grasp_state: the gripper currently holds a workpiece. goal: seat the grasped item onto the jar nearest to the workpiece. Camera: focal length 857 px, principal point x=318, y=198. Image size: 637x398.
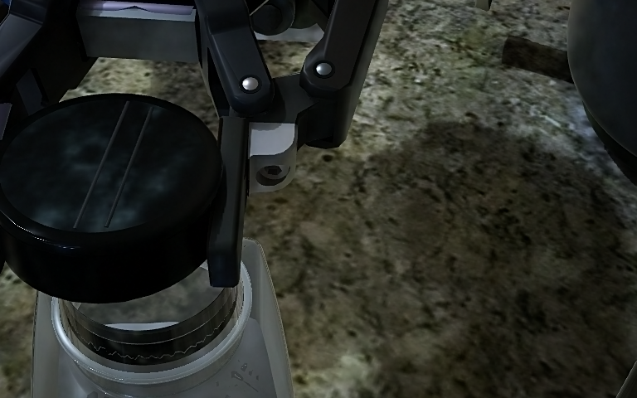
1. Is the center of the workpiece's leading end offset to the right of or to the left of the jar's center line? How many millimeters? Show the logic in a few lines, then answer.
Lower end at x=114, y=219, jar at x=147, y=260
Gap along the axis ≈ 20.0 mm
Pushed straight on, it lands at x=123, y=270
Its miss has a component of 25.3 px left
Scale that way ≈ 3.84 px/mm
Offset = 25.3 / 3.84 = 6.6 mm
Answer: Left, 6.6 mm
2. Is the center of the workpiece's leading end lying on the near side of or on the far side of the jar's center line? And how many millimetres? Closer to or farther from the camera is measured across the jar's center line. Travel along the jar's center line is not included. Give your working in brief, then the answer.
Lower end at x=114, y=219, jar at x=147, y=260
Gap along the axis ≈ 20.0 mm
Pushed straight on, it lands at x=123, y=270
Its miss has a component of 6.2 px to the near side
Scale that way ≈ 2.85 px/mm
Offset = 6.2 / 2.85 = 2.2 mm
Answer: Near side, 2.2 mm
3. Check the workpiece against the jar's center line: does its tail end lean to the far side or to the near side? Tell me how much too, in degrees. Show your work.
Lower end at x=114, y=219
10 mm back along its center line: x=109, y=190
If it were straight, that would be at x=108, y=191
The difference has a component of 1.0 px to the far side
At about 2.91 px/mm, that's 1.0 / 2.91 = 0.3 mm
Its tail end leans asin(0.3 / 10) = 2° that way, so its lower end points to the near side
Answer: Far side, 2°
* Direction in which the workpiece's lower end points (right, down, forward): [-0.05, 0.72, 0.69]
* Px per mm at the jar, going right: 3.8
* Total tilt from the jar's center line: 2°
